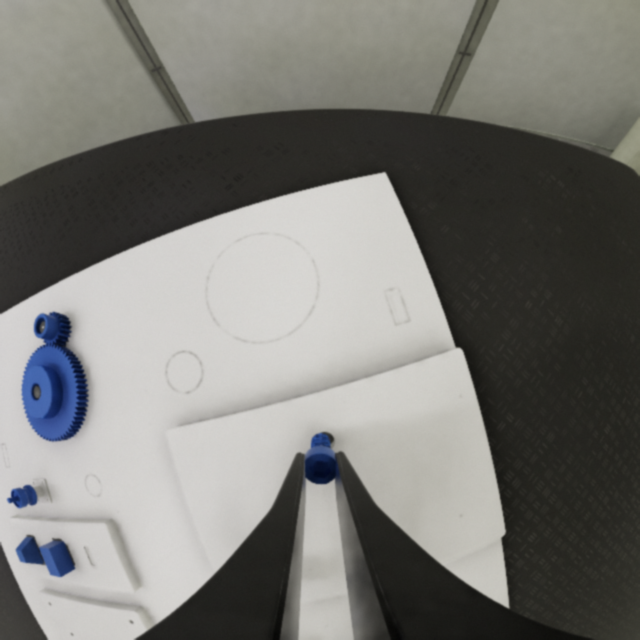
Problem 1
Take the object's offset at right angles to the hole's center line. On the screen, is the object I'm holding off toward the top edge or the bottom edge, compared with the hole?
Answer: top
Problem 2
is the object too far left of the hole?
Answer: yes
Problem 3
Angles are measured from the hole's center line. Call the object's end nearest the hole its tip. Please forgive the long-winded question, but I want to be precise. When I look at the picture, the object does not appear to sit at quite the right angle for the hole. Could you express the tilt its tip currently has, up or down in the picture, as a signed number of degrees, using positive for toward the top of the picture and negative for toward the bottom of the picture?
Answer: +12.3°
